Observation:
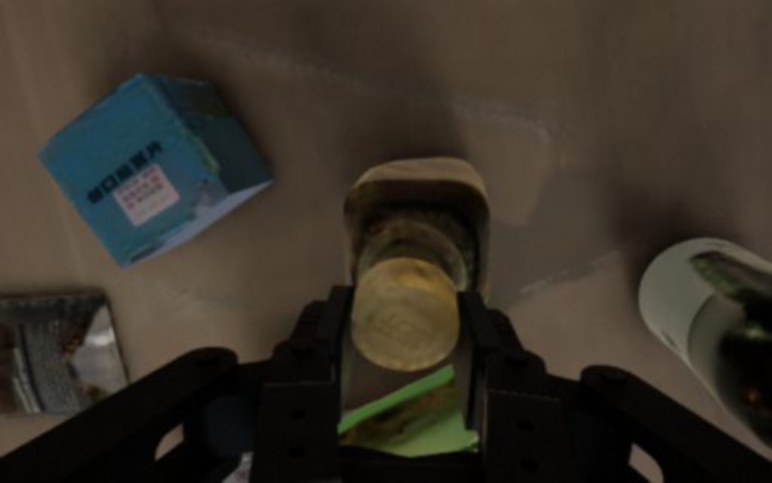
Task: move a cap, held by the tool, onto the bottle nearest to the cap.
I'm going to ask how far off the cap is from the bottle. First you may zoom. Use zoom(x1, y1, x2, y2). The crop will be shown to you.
zoom(300, 210, 460, 370)
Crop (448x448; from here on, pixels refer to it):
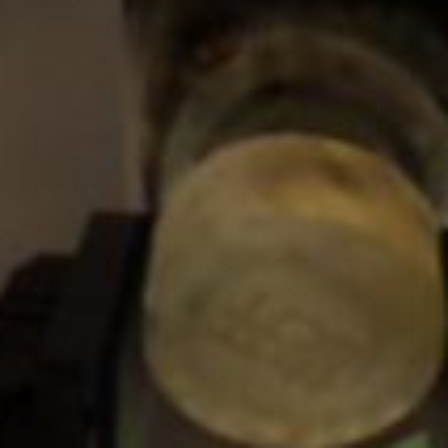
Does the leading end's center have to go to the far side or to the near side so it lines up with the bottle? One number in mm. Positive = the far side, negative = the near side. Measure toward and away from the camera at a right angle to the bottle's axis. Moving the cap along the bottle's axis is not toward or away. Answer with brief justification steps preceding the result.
Leading end at (295, 252), bottle at (298, 229)
Gap along the axis ≈ 6.6 mm
Pushed straight on, it lands at (300, 232)
Its miss has a component of 2.7 px to the far side
Scale that way ≈ 8.77 px/mm
Offset = 2.7 / 8.77 = 0.3 mm
So: -0.3
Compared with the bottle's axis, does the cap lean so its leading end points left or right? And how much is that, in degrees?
Left, 9°
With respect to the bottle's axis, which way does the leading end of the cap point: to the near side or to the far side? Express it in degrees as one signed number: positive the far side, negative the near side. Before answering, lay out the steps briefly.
If it were straight, the cap would be seen about 19° from end-on
It's seen about 34° from end-on
Its tail end leans 34 - 19 = 15° to the far side, so its leading end points to the near side
So: -15
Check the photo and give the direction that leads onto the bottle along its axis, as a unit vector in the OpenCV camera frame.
[0.11, -0.22, 0.97]
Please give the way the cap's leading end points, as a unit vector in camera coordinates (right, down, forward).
[0.01, -0.47, 0.88]
